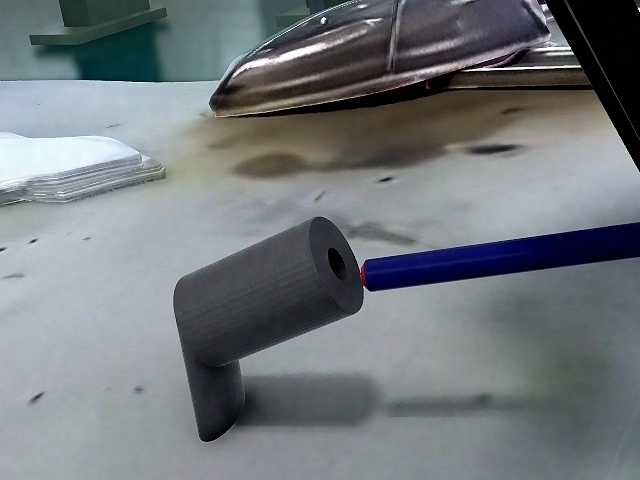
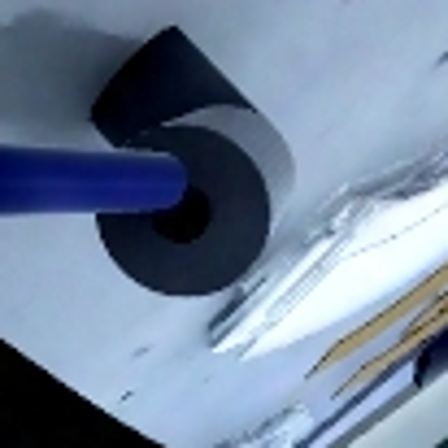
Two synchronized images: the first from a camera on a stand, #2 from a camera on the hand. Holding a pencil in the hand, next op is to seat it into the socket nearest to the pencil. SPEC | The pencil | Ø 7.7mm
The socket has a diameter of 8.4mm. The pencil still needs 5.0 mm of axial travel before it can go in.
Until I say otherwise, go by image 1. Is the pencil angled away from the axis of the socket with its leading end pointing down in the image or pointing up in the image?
Up
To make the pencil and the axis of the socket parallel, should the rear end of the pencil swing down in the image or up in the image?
Up
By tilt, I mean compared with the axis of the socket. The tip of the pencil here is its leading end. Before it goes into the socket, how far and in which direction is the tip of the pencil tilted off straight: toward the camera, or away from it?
12° toward the camera
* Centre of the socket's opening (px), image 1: (337, 264)
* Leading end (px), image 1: (360, 276)
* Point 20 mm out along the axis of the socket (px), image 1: (411, 232)
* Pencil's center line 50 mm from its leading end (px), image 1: (582, 247)
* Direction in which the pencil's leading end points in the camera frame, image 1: [-0.97, 0.14, 0.21]
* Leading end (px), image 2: (168, 181)
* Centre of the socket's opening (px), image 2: (179, 213)
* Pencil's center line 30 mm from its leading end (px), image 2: (35, 180)
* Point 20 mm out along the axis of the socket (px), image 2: (147, 241)
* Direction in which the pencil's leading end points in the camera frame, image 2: [0.62, -0.03, 0.79]
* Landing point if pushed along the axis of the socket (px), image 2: (175, 176)
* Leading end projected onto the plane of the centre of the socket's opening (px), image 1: (342, 284)
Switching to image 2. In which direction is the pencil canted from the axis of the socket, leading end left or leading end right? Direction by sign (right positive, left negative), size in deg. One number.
17
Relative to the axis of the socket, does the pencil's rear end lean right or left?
Left
